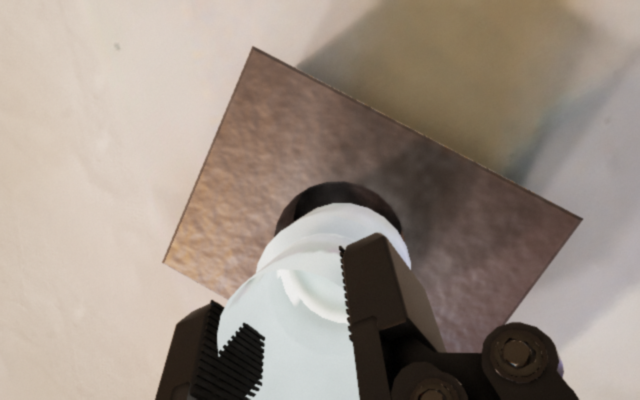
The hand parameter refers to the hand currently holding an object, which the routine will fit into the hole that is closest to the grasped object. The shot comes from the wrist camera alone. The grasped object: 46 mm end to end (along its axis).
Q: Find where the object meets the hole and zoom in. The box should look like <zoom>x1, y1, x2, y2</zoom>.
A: <zoom>130, 90, 440, 400</zoom>
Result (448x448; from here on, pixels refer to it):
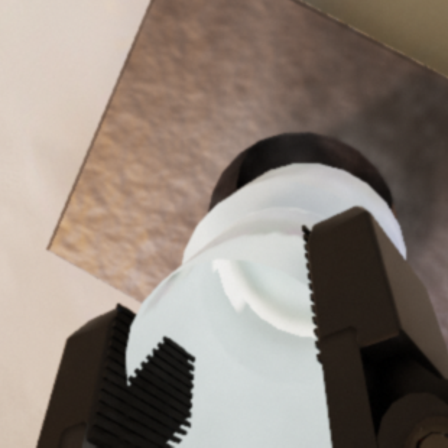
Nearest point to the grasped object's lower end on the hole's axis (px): (296, 237)
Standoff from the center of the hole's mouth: 5 mm
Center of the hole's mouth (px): (299, 228)
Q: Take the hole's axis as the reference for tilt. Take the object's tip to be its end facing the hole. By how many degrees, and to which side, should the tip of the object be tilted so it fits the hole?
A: 5° to the left
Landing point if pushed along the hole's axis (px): (312, 247)
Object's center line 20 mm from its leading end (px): (286, 298)
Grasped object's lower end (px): (309, 256)
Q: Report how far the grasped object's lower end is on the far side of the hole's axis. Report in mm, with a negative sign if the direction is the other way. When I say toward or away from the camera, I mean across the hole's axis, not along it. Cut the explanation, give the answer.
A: 3
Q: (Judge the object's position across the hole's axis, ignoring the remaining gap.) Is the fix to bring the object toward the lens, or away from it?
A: Toward the lens, 3 mm.
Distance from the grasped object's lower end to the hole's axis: 5 mm
